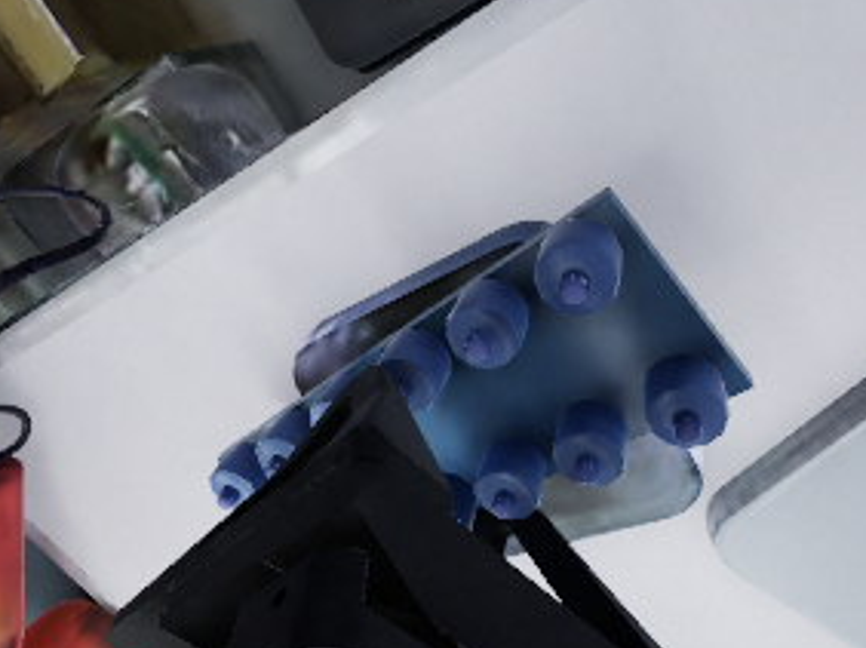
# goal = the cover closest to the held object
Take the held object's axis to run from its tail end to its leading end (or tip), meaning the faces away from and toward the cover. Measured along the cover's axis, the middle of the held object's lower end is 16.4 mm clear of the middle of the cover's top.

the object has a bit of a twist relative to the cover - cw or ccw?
ccw
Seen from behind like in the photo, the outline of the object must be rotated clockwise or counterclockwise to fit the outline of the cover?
clockwise
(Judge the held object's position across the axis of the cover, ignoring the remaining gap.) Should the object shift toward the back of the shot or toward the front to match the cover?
Toward the back
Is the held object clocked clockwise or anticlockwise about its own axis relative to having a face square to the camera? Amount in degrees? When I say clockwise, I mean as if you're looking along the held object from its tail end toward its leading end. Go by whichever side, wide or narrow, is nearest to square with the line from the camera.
Clockwise, 29 deg
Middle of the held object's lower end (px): (440, 418)
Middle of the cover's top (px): (488, 432)
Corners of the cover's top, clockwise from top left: (270, 362), (555, 218), (723, 508), (442, 576)
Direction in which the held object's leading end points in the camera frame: [0.26, -0.46, 0.85]
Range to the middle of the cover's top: 21.3 cm
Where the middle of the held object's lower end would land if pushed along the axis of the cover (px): (452, 387)
